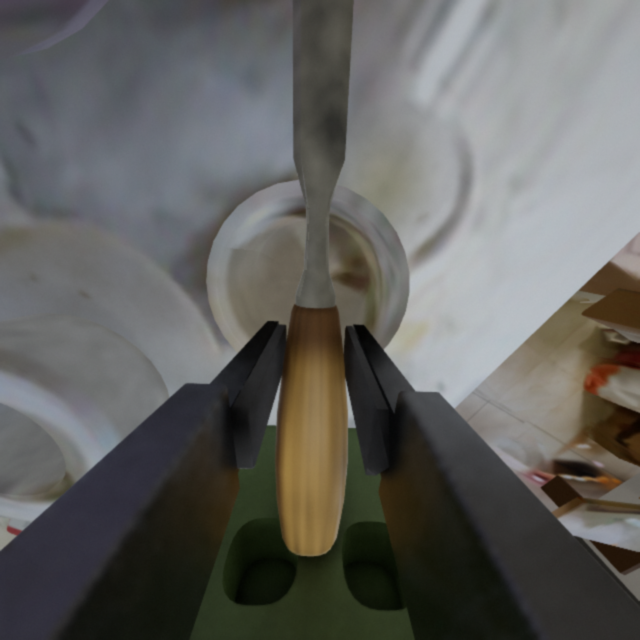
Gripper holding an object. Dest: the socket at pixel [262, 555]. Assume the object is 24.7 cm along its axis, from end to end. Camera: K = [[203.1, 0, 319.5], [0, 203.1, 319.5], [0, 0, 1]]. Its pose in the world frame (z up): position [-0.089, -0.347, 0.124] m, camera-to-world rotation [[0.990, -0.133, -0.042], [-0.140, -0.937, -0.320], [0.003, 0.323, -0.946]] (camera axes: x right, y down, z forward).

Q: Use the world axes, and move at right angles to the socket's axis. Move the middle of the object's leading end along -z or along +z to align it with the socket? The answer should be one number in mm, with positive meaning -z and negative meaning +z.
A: -5.2
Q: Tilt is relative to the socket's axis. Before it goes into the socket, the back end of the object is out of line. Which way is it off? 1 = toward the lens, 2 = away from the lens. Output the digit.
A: 2
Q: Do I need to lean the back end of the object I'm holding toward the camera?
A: Yes.
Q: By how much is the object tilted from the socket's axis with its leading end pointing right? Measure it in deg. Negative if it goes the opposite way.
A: -1.0
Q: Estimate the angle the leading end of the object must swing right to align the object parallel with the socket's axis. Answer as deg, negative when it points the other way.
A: 1.0
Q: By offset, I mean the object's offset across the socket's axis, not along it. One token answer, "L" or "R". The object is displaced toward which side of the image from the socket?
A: R
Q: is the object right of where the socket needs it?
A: yes
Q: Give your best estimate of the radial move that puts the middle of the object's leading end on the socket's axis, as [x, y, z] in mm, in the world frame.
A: [-20.2, 3.4, 5.2]
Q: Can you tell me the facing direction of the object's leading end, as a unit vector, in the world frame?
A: [-0.17, -0.98, 0.08]
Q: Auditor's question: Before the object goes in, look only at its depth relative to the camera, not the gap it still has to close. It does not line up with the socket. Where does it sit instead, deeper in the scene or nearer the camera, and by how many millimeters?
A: Deeper in the scene, 0.8 mm
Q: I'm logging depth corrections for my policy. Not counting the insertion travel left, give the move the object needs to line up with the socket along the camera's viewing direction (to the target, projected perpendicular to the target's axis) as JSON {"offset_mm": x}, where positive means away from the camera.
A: {"offset_mm": -0.8}
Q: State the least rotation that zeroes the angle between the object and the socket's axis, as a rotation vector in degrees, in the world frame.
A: [4, -1, 0]
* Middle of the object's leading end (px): [309, 529]
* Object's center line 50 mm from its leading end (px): [312, 439]
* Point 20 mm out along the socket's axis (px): [259, 527]
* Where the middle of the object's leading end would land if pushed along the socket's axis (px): [309, 540]
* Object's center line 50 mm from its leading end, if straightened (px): [311, 448]
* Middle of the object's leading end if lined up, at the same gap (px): [261, 544]
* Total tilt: 4.4°
